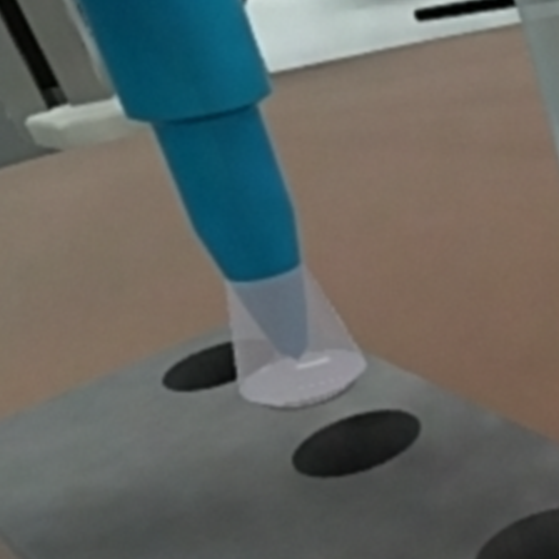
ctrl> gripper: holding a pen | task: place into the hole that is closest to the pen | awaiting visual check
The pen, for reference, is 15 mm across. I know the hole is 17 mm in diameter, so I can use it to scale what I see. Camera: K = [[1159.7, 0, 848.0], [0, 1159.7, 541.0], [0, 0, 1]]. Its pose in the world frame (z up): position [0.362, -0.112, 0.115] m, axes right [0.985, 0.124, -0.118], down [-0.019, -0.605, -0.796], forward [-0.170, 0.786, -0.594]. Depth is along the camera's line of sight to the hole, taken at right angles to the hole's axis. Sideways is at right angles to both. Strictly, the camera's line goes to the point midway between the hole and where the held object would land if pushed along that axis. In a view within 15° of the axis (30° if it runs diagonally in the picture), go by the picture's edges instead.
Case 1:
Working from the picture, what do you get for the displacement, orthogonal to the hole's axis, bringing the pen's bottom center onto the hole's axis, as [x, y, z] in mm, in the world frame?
[-0.2, 4.8, 0.0]
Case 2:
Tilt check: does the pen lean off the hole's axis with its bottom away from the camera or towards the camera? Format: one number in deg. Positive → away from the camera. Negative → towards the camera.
-1.3
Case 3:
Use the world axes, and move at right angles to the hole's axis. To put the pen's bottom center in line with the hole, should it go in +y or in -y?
+y
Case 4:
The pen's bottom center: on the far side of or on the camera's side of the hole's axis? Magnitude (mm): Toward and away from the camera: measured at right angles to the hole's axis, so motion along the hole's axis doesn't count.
camera's side, 4.0 mm
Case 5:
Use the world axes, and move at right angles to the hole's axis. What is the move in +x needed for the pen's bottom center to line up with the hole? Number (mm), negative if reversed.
-0.2
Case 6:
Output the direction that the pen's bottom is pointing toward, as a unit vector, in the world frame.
[-0.03, -0.05, -1.00]
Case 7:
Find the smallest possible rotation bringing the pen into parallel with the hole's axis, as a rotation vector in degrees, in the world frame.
[3, -2, 0]
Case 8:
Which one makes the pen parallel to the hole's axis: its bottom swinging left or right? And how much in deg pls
right, 3.2°
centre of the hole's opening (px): (357, 442)
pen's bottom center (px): (309, 390)
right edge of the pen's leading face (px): (366, 374)
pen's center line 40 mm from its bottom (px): (182, 53)
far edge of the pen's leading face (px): (301, 371)
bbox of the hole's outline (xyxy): [292, 409, 420, 477]
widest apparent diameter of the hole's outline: 135 px
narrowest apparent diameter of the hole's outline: 57 px
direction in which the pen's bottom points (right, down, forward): [0.08, 0.83, 0.56]
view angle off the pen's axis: 68.2°
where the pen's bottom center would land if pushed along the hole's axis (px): (341, 461)
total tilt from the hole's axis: 3.5°
